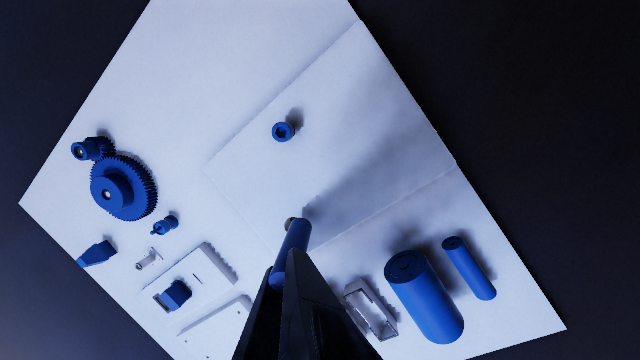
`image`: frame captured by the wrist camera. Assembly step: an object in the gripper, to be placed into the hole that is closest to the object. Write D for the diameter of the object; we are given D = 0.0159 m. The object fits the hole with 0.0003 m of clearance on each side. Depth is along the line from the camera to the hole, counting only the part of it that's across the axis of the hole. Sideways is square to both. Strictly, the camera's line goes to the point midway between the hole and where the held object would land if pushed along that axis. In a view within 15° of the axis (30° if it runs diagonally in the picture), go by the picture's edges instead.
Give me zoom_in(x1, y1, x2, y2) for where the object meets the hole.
zoom_in(230, 170, 350, 290)
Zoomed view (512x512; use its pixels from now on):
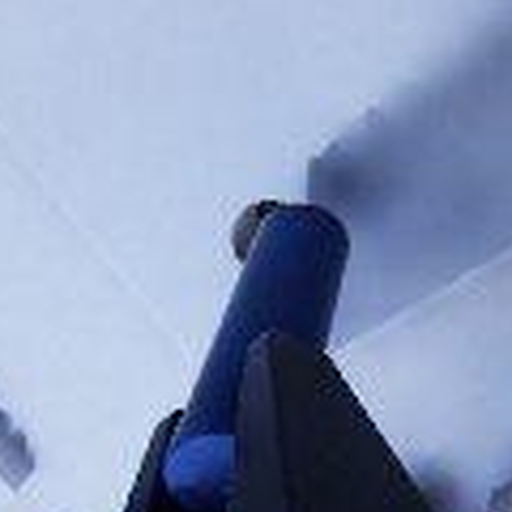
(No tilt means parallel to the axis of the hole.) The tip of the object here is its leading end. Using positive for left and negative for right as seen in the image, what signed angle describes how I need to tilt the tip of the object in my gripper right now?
-7°
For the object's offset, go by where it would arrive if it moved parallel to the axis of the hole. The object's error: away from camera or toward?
Toward the camera.
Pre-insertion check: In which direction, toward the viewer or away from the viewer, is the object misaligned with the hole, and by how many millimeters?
Toward the viewer, 10.0 mm
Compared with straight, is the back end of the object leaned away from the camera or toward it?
Away from the camera
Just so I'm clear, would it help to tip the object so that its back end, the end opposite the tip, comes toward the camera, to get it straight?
Yes
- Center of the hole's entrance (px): [275, 242]
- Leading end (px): [303, 241]
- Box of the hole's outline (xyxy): [232, 200, 319, 283]
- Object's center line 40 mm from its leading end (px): [245, 423]
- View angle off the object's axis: 37°
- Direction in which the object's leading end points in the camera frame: [0.11, -0.39, 0.92]
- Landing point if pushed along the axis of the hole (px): [319, 212]
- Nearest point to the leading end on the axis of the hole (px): [257, 272]
